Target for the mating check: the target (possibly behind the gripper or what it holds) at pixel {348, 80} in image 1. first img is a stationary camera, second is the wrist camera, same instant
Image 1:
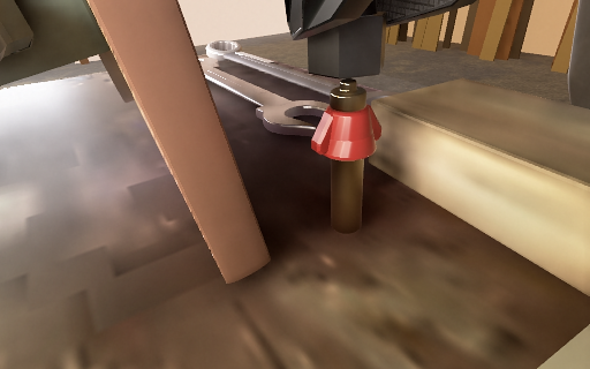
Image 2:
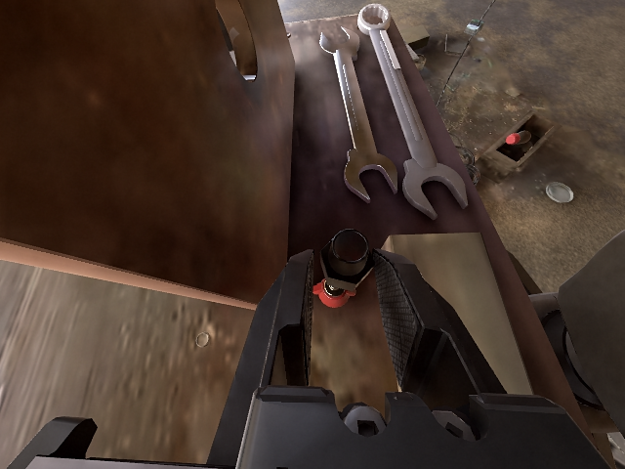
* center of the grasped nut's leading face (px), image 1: (346, 70)
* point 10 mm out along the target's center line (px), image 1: (348, 44)
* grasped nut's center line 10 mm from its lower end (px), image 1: (347, 36)
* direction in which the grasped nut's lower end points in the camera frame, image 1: [0.05, 0.88, 0.48]
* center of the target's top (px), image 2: (334, 283)
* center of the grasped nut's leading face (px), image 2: (344, 267)
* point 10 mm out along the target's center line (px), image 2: (335, 279)
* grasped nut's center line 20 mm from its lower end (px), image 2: (348, 254)
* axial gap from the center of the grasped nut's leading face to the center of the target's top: 0.6 mm
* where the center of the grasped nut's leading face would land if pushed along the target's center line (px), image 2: (344, 267)
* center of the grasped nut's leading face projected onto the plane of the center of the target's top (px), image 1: (346, 72)
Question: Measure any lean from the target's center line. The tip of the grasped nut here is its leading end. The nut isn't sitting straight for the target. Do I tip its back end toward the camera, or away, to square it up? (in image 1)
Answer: Toward
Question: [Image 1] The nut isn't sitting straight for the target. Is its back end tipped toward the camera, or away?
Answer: Away
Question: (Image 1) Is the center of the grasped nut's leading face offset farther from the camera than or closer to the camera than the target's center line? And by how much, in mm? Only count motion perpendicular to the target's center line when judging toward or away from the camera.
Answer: 9.5 mm farther
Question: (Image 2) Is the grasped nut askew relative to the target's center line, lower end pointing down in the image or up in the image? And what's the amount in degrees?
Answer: 1.5° down
